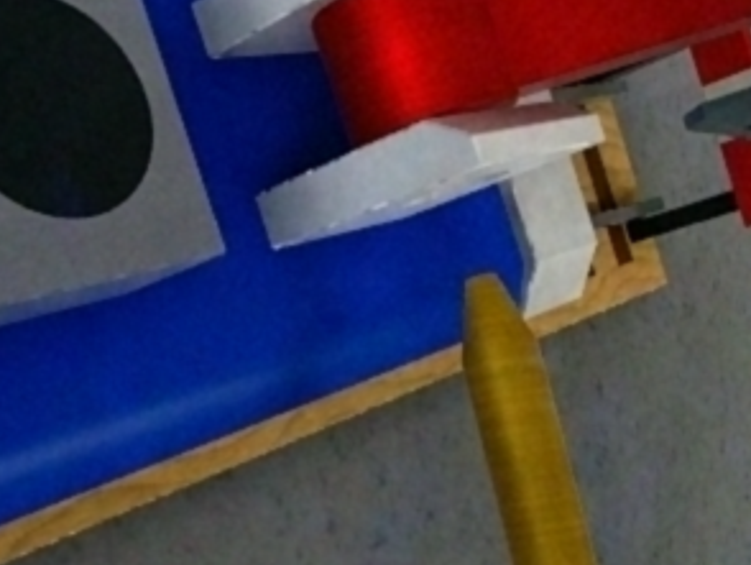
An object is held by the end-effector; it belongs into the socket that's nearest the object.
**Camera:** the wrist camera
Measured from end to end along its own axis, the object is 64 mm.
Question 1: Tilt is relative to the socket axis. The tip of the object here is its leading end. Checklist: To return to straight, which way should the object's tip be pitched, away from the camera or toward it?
The tip should be pitched 10.6° toward the camera.

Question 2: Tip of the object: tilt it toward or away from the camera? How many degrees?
Toward, 10.6°

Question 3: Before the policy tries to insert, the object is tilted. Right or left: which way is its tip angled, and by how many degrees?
Right, 2.4 degrees

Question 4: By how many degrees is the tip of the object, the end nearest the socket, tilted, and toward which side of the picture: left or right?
2.4° to the right
